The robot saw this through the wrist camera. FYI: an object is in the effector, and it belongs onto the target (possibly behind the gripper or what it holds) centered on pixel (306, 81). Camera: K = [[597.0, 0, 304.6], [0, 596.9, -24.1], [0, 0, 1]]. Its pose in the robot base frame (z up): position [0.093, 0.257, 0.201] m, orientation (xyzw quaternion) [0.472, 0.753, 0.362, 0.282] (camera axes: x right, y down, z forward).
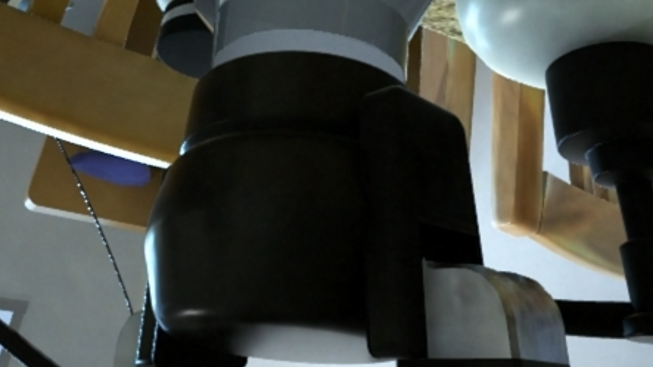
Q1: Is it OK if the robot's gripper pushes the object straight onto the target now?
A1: Not yet. Swing the object's tail end 4 degrees away from the camera, pivoting on its leading end. Then guide it straight on.
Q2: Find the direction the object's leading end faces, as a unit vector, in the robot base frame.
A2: [0.06, 0.02, -1.00]
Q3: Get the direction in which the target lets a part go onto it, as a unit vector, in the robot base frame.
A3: [0.00, 0.00, -1.00]
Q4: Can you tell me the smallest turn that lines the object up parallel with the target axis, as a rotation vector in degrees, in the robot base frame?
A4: [-1, 4, 0]
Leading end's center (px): x=306, y=109
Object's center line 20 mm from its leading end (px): x=297, y=206
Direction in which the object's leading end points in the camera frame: [0.08, -0.77, 0.63]
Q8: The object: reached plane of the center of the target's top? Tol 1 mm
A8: No
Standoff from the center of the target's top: 6.4 mm
